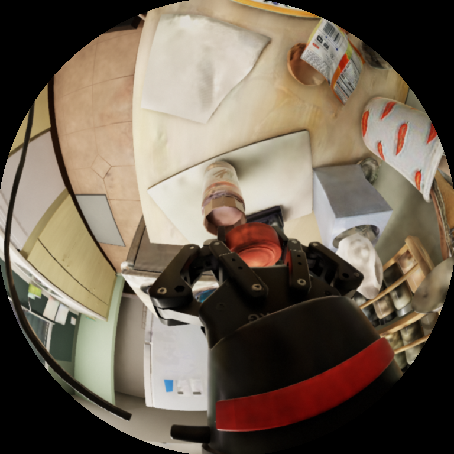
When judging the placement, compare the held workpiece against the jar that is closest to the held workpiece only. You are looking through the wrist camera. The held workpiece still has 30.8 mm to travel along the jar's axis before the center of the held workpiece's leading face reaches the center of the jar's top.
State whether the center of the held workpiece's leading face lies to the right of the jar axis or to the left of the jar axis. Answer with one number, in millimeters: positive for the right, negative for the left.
22.8

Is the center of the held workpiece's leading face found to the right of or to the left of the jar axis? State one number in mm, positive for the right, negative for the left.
22.8

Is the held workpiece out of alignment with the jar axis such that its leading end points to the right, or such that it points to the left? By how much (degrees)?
Right, 2 deg

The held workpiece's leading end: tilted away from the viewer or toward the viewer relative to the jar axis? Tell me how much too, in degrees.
Away, 2 deg

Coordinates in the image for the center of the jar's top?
[224, 222]

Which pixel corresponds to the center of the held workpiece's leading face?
[250, 242]

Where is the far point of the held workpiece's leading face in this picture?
[251, 257]

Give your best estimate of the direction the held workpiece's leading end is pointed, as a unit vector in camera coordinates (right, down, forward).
[-0.05, -0.70, 0.71]

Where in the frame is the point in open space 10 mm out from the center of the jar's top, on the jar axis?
[225, 229]

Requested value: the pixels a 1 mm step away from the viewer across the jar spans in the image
0.6

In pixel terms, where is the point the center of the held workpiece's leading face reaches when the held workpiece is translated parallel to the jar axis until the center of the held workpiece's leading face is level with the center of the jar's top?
[245, 221]

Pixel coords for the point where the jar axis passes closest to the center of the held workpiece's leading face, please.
[227, 244]
